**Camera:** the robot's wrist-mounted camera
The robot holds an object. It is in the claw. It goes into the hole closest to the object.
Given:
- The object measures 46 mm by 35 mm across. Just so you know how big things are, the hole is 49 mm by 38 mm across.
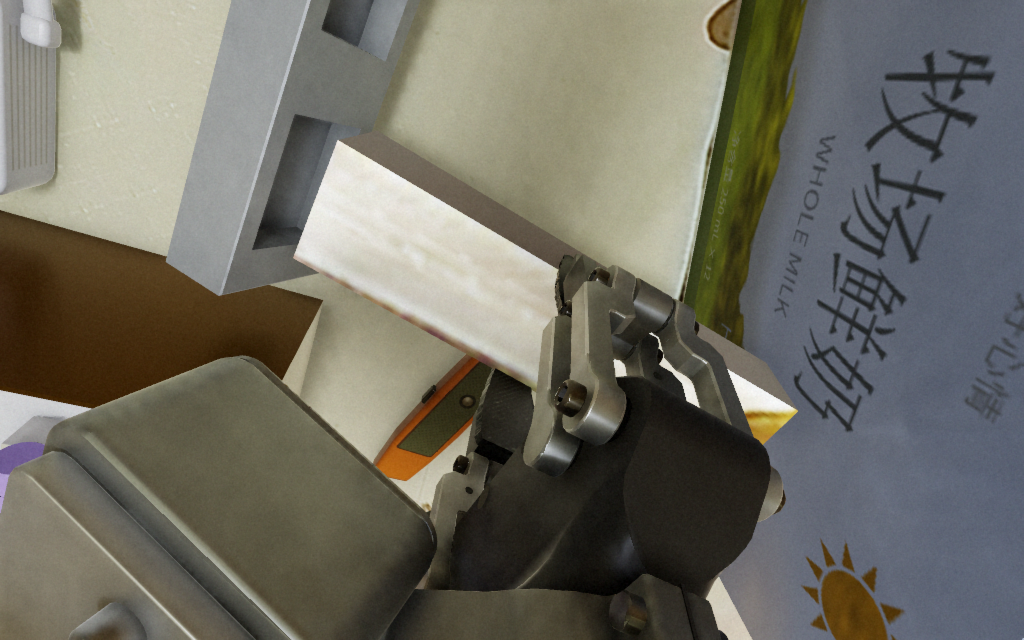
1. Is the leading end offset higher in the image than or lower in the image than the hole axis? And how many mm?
3.1 mm higher
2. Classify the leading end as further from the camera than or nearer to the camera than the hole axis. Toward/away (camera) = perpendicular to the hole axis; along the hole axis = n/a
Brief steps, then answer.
Leading end at (336, 192), hole at (309, 186)
Gap along the axis ≈ 9.4 mm
Pushed straight in, it lands at (315, 180)
Its miss has a component of 2.6 px further from the camera
Scale that way ≈ 1.62 px/mm
Offset = 2.6 / 1.62 = 1.6 mm
=> Further
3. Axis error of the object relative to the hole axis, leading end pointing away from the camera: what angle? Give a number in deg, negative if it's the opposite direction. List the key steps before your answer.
If it were straight, the object would be seen about 60° from end-on
It's seen about 74° from end-on
Its back end leans 74 - 60 = 14° further from the camera, so its leading end points nearer to the camera
=> -14
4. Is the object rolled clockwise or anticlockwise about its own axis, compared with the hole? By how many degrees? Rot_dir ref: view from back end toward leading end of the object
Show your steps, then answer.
Across its leading end, its midline runs from (315, 244) to (359, 134)
Matched to the hole, that would run from (313, 245) to (361, 134)
So it's rolled about 6° anticlockwise
=> 6° anticlockwise
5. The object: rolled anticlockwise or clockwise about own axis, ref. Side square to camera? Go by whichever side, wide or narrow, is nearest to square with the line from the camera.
Anticlockwise
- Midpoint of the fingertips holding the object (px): (548, 308)
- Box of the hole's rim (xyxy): [251, 113, 361, 250]
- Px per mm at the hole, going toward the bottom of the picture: 2.7
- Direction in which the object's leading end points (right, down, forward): [-0.86, -0.49, -0.12]
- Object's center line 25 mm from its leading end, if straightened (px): (392, 225)
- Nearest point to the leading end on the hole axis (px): (330, 198)
